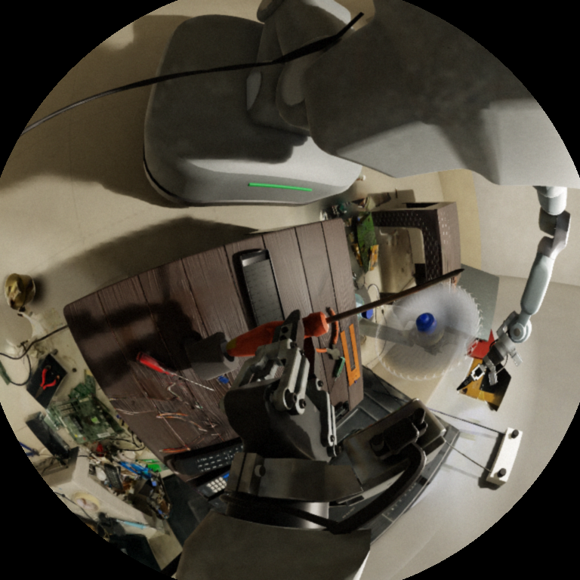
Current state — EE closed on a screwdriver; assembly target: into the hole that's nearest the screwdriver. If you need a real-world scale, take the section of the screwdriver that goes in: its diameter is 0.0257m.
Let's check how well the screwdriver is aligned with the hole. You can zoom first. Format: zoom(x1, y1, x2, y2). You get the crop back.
zoom(180, 280, 280, 380)
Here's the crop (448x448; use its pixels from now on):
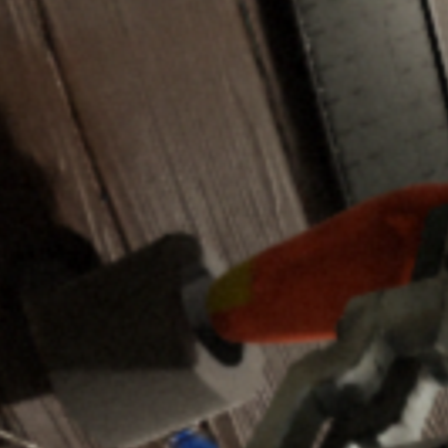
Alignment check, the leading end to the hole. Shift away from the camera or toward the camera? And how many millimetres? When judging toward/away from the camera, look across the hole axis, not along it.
2 mm away
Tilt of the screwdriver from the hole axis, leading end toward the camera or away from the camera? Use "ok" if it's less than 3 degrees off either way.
away
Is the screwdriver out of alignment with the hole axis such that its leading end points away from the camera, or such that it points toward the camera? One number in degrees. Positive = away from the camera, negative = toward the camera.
+12
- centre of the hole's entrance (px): (213, 315)
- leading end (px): (219, 312)
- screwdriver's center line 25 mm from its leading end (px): (303, 289)
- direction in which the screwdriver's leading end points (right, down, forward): [-0.90, 0.34, 0.27]
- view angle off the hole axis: 65 degrees
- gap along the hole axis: 3 mm
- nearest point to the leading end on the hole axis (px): (222, 311)
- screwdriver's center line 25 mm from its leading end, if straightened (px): (306, 272)
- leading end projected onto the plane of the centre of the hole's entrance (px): (210, 315)
